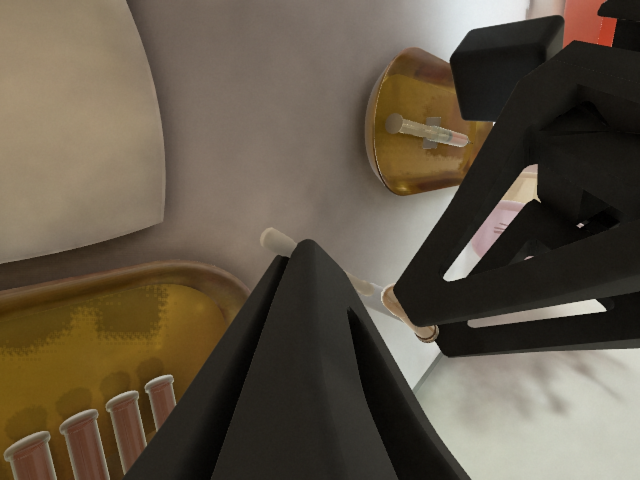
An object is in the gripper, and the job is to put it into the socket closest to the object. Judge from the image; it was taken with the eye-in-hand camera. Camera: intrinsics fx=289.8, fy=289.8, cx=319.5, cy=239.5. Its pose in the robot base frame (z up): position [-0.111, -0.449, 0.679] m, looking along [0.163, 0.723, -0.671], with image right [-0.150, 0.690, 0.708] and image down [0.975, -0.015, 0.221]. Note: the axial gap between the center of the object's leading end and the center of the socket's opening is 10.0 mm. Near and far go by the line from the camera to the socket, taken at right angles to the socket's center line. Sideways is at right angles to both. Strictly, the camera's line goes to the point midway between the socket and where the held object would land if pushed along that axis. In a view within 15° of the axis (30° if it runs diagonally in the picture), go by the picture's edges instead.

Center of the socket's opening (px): [394, 296]
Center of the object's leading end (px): [368, 289]
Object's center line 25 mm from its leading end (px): [333, 271]
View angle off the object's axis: 22°
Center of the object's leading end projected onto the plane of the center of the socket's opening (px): [381, 301]
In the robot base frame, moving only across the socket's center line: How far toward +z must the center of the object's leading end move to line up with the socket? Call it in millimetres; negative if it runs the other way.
3.2
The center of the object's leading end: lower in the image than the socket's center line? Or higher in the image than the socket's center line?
Lower
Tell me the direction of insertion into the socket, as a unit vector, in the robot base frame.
[0.51, 0.86, 0.06]
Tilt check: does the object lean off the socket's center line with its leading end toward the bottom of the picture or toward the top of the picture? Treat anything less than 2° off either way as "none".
Up
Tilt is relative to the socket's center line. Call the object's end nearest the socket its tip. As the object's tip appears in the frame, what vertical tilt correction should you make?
Tip tilted down
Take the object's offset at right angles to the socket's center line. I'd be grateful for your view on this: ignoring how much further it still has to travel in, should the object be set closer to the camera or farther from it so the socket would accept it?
closer
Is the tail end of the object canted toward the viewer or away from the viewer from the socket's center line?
Toward
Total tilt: 14°
